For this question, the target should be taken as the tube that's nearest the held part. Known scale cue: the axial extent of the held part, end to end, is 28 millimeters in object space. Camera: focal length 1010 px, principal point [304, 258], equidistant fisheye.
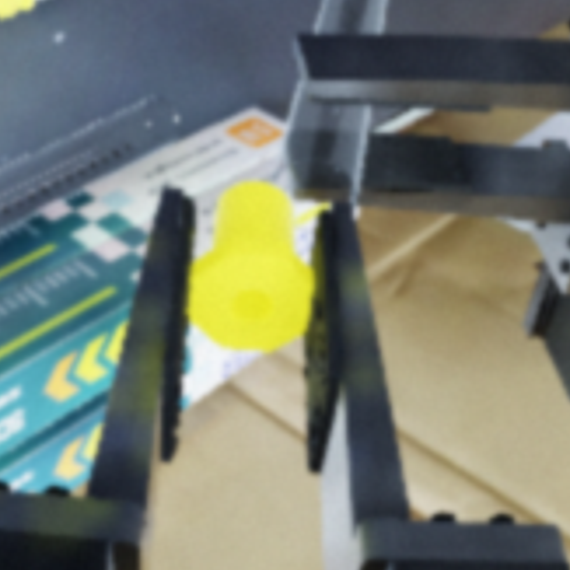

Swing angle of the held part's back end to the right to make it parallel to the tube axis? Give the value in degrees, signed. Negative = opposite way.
-9
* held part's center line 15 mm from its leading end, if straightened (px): [241, 254]
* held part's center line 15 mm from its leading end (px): [253, 259]
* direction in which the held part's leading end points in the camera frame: [-0.02, -0.64, 0.77]
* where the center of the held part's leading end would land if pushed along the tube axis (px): [261, 187]
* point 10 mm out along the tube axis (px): [306, 223]
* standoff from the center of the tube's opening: 9.4 mm
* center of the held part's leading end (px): [254, 212]
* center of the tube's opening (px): [312, 197]
